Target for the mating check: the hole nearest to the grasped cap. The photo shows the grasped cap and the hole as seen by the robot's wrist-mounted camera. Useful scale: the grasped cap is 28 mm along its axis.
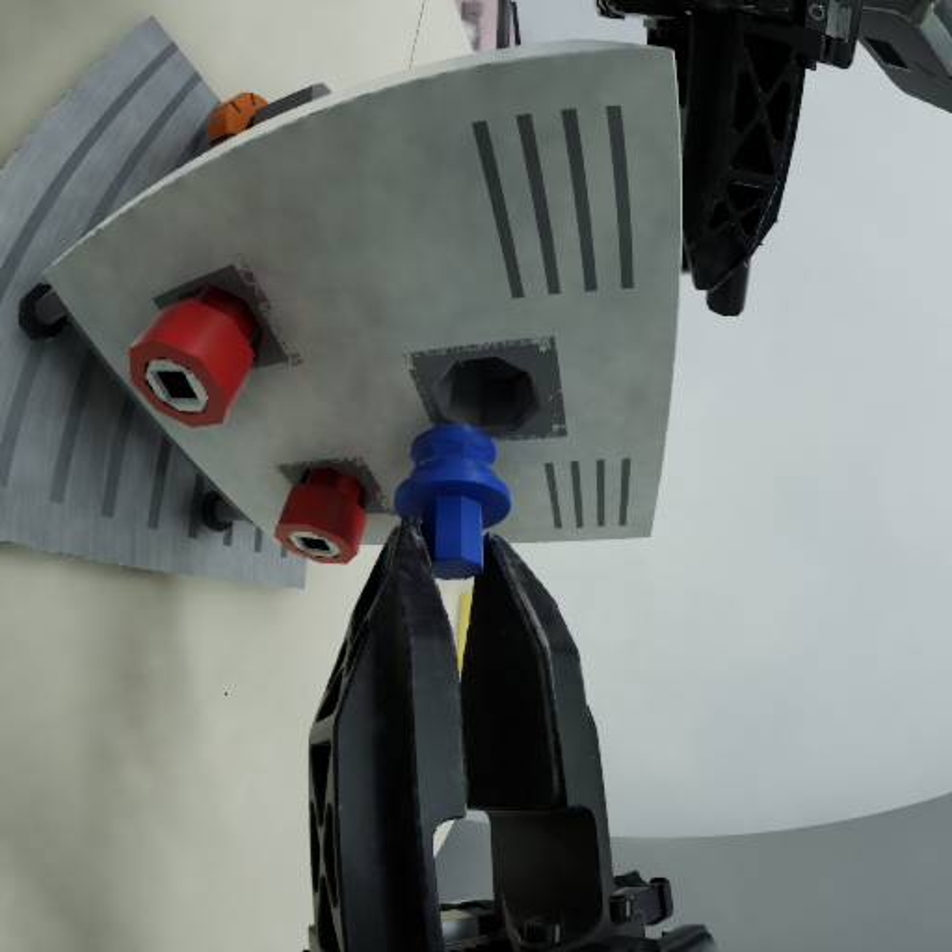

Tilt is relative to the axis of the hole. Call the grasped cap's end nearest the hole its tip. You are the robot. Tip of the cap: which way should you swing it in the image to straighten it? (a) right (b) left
a

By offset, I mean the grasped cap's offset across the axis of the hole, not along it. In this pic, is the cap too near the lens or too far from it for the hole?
Too far

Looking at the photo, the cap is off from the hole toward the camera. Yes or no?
No

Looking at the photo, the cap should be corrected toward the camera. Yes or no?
Yes

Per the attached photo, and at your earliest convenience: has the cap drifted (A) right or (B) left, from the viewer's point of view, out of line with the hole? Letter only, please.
B

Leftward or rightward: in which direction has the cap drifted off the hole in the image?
Leftward

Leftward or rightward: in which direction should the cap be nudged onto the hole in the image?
Rightward

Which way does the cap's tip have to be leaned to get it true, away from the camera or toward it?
Away

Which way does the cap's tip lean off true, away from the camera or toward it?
Toward
